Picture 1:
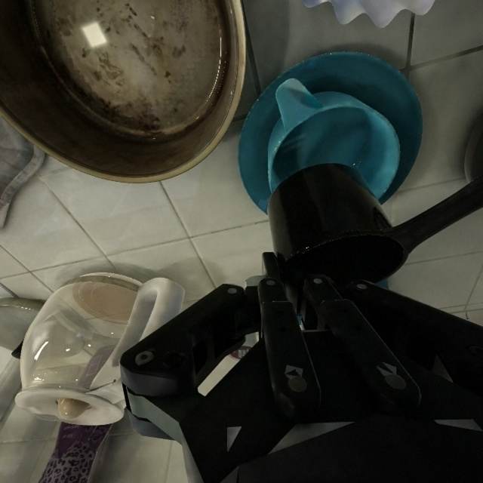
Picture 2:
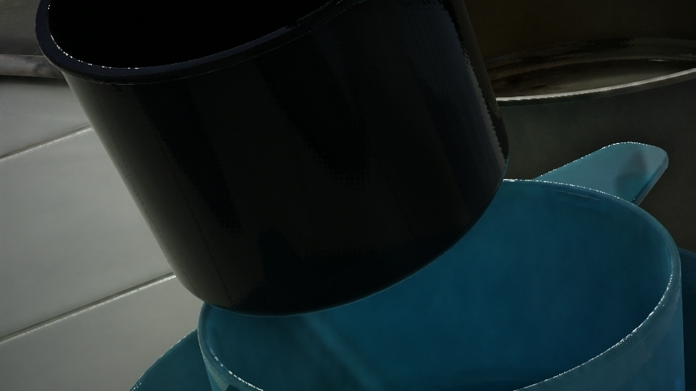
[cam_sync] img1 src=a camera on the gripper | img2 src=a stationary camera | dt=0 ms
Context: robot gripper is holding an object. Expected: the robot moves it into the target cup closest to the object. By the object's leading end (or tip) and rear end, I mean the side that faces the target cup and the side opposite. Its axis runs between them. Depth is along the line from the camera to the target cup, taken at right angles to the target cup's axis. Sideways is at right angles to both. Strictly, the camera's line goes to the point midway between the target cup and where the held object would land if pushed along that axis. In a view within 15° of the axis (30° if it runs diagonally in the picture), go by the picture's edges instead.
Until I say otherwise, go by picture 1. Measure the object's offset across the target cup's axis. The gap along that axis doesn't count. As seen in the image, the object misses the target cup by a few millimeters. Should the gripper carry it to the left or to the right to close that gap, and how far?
To the right, 19 mm
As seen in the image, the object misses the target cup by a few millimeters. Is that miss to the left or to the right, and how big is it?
To the left, 19 mm
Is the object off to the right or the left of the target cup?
It's off to the left.
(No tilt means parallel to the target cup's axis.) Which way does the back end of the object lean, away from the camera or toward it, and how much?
Away from the camera, 13.9 degrees.
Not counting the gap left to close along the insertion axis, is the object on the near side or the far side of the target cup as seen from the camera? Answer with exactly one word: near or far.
far
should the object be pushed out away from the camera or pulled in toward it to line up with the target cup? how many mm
pulled in toward the camera, 5 mm
